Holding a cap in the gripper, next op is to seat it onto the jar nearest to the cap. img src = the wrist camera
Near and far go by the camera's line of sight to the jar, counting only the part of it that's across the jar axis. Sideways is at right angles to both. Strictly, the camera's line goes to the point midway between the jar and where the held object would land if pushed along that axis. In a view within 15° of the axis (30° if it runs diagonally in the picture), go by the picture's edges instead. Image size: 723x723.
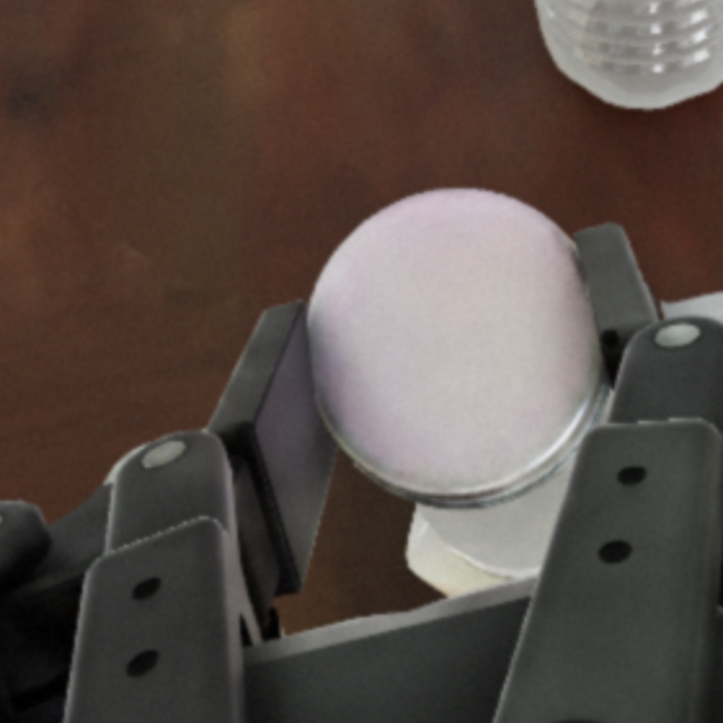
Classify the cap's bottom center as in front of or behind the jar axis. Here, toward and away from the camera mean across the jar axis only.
behind

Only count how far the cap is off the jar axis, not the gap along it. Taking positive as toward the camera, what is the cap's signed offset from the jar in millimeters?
-7.7 mm

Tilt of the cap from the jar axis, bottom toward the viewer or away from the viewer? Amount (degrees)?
away, 7°

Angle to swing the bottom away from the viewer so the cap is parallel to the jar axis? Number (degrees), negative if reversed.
-7
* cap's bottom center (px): (462, 347)
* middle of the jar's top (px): (517, 439)
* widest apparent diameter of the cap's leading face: 307 px
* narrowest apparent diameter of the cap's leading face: 296 px
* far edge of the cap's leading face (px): (392, 225)
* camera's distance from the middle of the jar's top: 19.2 cm
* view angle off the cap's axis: 15°
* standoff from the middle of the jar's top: 26.4 mm
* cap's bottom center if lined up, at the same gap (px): (490, 391)
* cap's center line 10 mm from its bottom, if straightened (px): (449, 324)
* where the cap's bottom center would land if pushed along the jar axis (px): (492, 400)
